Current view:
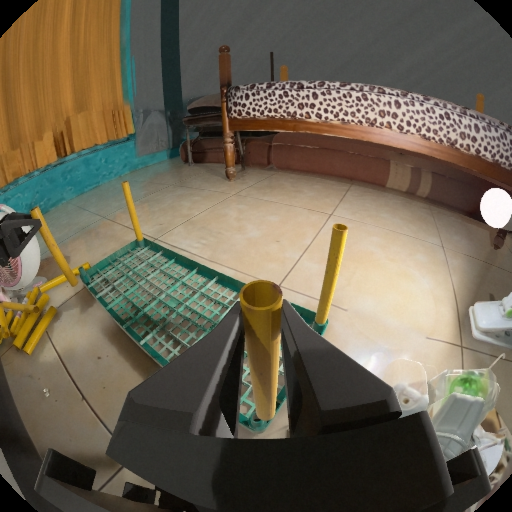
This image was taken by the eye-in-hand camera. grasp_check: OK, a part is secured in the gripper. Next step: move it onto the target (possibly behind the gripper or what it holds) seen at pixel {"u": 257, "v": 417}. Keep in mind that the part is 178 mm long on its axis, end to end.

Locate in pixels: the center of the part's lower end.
[265, 412]
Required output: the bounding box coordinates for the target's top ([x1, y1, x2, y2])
[250, 411, 263, 423]
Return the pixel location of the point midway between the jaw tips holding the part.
[262, 309]
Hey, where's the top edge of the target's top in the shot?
[257, 411]
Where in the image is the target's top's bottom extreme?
[257, 423]
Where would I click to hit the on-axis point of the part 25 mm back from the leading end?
[265, 405]
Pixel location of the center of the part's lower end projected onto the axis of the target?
[256, 409]
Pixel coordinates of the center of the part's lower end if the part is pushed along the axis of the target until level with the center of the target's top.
[265, 419]
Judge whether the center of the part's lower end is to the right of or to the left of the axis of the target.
right
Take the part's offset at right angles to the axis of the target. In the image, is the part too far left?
No
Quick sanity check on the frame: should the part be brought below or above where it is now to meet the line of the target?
Above
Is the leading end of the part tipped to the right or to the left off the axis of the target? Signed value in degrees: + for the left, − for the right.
-1
